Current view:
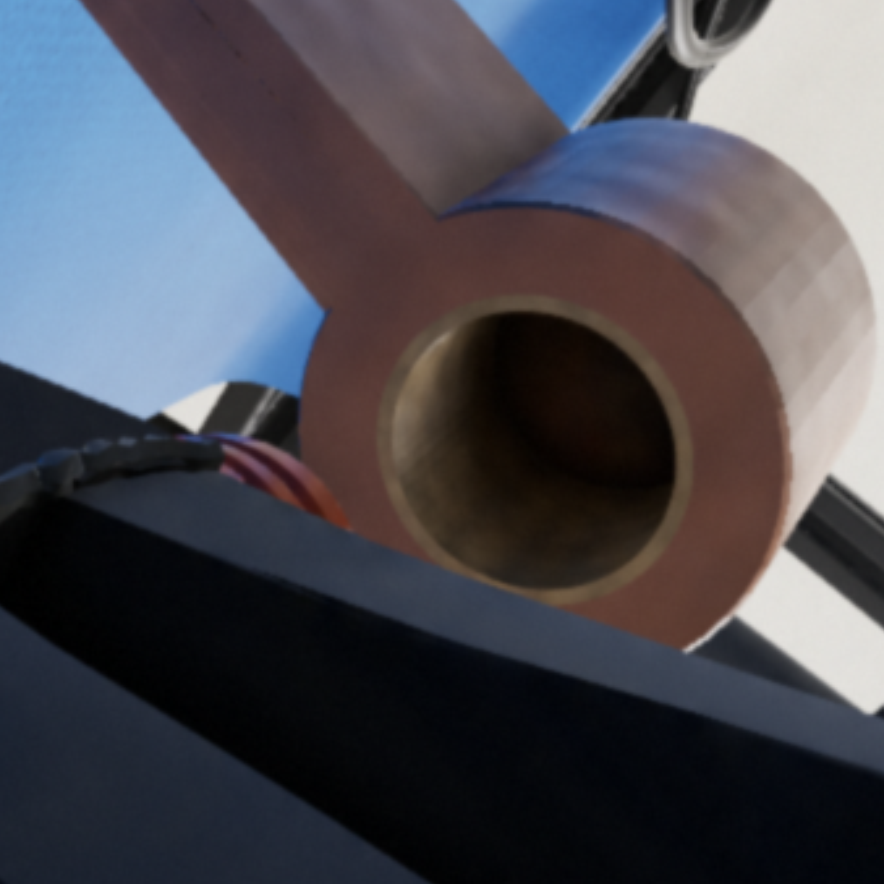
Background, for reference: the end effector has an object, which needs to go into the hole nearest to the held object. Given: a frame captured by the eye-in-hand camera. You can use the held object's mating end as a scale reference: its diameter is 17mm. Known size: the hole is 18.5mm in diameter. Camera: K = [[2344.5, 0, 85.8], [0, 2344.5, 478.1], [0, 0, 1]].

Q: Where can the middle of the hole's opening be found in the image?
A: [530, 452]
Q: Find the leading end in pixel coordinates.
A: [228, 592]
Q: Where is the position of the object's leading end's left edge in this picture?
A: [92, 564]
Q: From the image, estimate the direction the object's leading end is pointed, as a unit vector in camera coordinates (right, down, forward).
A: [0.52, -0.05, 0.85]
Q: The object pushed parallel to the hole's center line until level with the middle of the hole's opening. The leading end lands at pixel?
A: [435, 418]
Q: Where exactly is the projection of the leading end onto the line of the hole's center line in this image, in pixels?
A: [340, 638]
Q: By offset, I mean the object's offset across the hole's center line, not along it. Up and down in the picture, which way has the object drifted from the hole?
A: Up
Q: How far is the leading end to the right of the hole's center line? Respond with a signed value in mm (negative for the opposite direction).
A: -6.4
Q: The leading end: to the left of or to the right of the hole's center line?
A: Left
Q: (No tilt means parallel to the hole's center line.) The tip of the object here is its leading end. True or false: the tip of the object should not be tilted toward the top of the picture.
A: False
